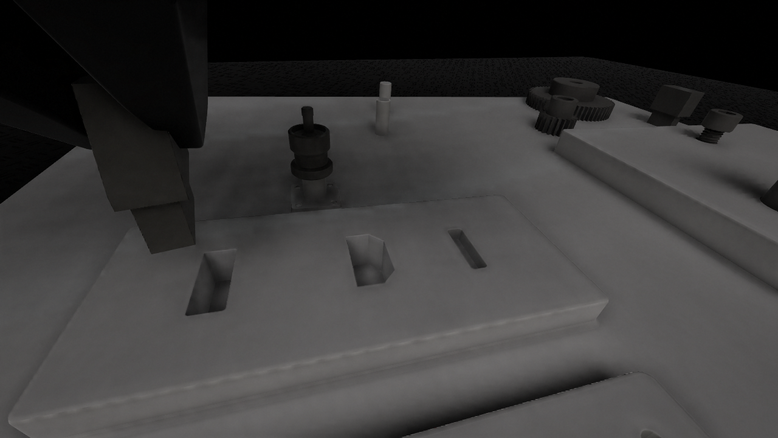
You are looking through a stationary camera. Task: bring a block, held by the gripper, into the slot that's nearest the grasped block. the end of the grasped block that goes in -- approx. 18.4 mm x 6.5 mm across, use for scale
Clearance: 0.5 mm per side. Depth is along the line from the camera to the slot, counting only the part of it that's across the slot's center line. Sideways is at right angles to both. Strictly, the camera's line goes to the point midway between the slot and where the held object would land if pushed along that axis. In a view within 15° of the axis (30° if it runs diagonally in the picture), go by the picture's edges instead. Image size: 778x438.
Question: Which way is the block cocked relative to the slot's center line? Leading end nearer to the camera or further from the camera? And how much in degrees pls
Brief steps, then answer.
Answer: If it were straight, the block would be seen about 58° from end-on
It's seen about 61° from end-on
Its upper end leans 61 - 58 = 3° further from the camera, so its leading end points nearer to the camera
Answer: 3° nearer

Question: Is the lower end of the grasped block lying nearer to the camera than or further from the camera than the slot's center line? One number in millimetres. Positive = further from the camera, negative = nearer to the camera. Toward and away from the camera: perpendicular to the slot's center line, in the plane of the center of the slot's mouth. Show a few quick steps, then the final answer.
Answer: Leading end at (175, 222), slot at (213, 278)
Gap along the axis ≈ 17.4 mm
Pushed straight in, it lands at (201, 283)
Its miss has a component of 0.6 px nearer to the camera
Scale that way ≈ 2.93 px/mm
Offset = 0.6 / 2.93 = 0.2 mm
Answer: -0.2

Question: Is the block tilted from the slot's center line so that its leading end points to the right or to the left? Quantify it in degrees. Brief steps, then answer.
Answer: Leading end at (175, 222)
10 mm back along its center line: (157, 174)
If it were straight, that would be at (156, 176)
The difference has a component of 1.4 px to the right
At about 6.91 px/mm, that's 1.4 / 6.91 = 0.2 mm
Its upper end leans asin(0.2 / 10) = 1° that way, so its leading end points to the left
Answer: 1° left

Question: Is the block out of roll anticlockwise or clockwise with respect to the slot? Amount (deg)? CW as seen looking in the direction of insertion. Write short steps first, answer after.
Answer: Across its leading end, its midline runs from (155, 225) to (194, 218)
Matched to the slot, that would run from (156, 223) to (194, 220)
So it's rolled about 13° anticlockwise
Answer: 13° anticlockwise
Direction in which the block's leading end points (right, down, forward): [-0.06, 0.84, 0.55]
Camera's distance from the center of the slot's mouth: 8.3 cm
